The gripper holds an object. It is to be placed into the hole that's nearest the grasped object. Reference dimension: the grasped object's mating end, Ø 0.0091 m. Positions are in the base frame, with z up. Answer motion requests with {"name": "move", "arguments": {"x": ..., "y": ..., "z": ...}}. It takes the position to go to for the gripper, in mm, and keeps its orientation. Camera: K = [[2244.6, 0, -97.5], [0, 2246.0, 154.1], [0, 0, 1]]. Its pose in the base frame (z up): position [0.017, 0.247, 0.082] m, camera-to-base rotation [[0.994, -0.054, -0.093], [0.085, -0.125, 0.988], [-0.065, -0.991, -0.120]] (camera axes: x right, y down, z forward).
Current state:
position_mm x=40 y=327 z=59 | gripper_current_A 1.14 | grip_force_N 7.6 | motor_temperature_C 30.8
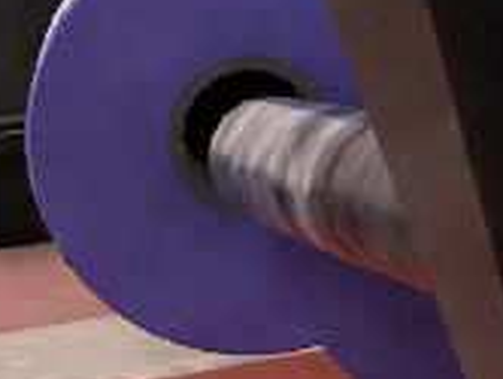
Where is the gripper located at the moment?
x=40 y=327 z=59

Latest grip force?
7.6 N

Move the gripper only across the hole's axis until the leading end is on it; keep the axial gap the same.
{"name": "move", "arguments": {"x": 39, "y": 327, "z": 60}}
